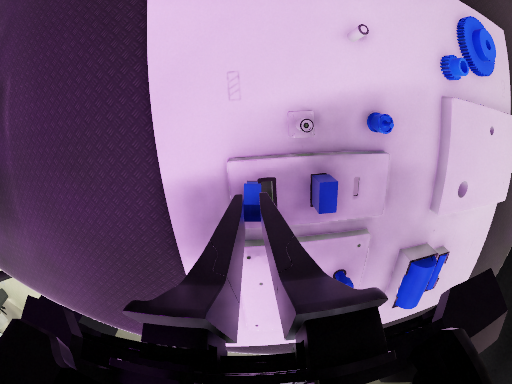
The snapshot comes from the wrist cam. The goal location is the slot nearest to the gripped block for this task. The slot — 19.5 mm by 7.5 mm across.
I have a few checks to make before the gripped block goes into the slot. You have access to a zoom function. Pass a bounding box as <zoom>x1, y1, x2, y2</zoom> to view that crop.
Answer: <zoom>210, 130, 310, 230</zoom>
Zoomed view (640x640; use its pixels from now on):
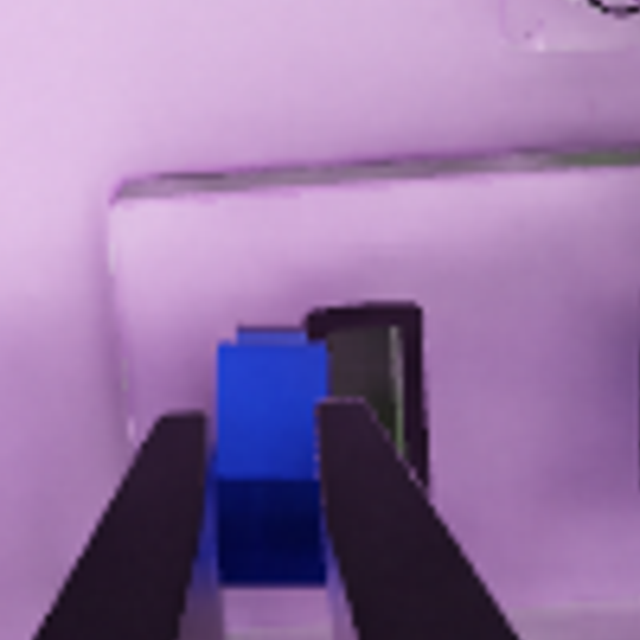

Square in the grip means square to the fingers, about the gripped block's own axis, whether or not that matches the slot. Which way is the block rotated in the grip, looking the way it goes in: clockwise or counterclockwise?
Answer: clockwise

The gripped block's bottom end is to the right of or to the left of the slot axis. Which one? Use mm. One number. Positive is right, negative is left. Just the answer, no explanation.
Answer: -9.8

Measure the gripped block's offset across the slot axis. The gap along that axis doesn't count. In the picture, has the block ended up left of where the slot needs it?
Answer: Yes

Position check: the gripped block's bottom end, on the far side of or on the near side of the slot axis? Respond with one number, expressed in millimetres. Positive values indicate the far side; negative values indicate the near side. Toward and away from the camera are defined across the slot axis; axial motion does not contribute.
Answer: -5.7

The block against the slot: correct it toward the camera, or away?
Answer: away
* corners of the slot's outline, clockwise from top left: (326, 330), (400, 325), (407, 498), (338, 503)
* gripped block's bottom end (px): (269, 415)
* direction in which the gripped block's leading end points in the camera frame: [-0.02, -0.35, 0.94]
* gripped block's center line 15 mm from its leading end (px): (270, 478)
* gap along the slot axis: 11.5 mm
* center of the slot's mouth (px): (368, 416)

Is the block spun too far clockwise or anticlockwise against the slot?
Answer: clockwise
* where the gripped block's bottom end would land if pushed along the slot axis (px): (269, 376)
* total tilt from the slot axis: 0°
